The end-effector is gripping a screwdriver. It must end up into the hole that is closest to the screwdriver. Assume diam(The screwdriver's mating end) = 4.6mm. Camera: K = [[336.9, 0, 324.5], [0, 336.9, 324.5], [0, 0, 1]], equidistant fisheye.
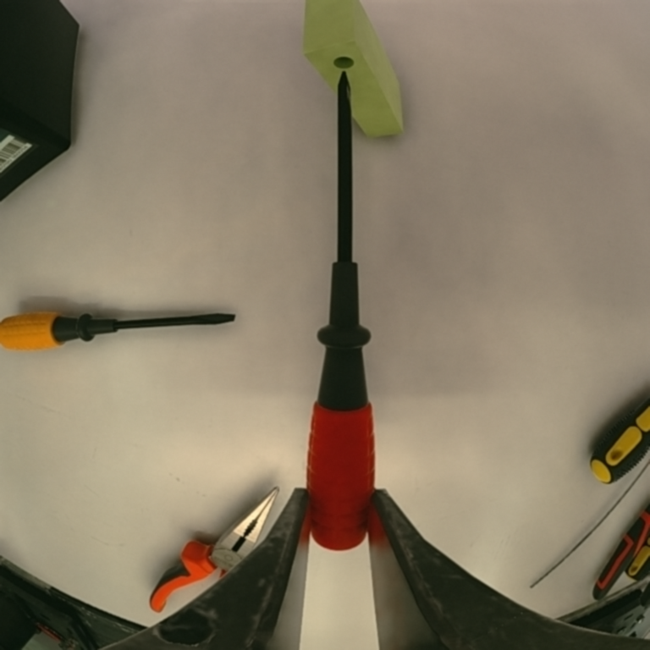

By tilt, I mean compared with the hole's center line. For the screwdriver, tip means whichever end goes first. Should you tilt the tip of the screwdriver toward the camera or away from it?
away

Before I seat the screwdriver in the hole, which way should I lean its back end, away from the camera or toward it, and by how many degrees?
Toward the camera, by 3 degrees.

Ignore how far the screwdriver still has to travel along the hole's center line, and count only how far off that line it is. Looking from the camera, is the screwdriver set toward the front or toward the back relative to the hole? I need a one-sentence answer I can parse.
It is set toward the front.

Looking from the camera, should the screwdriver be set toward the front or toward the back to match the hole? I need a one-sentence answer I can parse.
It should be set toward the back.

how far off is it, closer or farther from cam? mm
closer, 2 mm

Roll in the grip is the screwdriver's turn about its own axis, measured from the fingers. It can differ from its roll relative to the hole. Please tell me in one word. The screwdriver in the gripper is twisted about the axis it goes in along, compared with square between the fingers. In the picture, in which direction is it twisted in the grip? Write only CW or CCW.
CCW

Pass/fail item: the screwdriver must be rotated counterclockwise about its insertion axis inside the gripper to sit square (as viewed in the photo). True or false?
False
